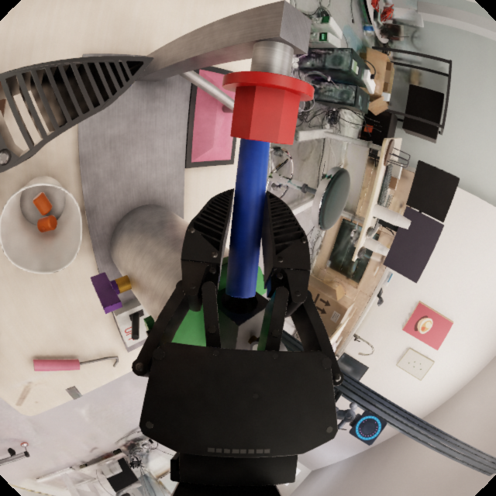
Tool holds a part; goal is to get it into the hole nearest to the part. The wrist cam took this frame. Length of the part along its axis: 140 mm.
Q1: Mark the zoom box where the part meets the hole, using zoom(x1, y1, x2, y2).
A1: zoom(120, 160, 320, 360)
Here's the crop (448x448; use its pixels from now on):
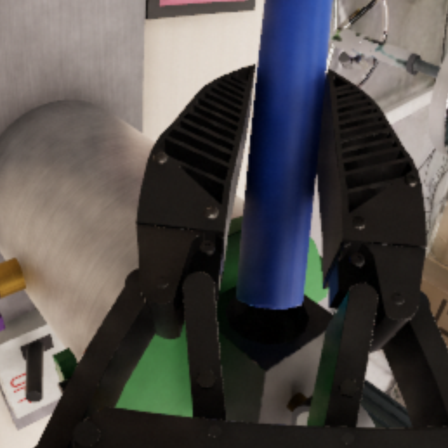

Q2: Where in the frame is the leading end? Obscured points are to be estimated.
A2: (268, 300)

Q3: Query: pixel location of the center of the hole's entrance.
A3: (267, 314)

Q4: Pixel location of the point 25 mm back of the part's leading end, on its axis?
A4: (275, 226)

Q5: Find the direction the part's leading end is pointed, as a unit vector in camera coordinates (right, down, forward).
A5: [-0.10, 0.99, 0.07]

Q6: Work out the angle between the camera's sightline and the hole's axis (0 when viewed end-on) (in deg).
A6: 46

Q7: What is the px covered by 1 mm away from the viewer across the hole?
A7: 1.9

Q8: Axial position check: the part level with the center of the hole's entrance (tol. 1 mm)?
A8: no

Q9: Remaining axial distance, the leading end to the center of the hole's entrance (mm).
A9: 11.0 mm

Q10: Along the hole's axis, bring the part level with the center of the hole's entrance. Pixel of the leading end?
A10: (265, 323)

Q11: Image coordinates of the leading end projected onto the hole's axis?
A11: (270, 291)

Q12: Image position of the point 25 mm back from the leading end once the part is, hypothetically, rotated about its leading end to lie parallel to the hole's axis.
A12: (277, 240)

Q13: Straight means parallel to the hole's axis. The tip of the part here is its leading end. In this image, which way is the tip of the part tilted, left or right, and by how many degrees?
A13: Right, 3 degrees

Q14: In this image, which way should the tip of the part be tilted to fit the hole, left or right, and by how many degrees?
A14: Left, 3 degrees

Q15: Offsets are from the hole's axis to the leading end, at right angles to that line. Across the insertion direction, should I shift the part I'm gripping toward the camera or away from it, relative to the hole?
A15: I should shift it away from the camera.

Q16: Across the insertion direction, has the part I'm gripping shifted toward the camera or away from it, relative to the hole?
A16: It has shifted toward the camera.

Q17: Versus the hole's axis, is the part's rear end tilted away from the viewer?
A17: yes

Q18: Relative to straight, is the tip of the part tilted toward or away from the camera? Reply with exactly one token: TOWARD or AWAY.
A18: TOWARD

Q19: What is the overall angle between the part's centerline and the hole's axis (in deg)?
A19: 26
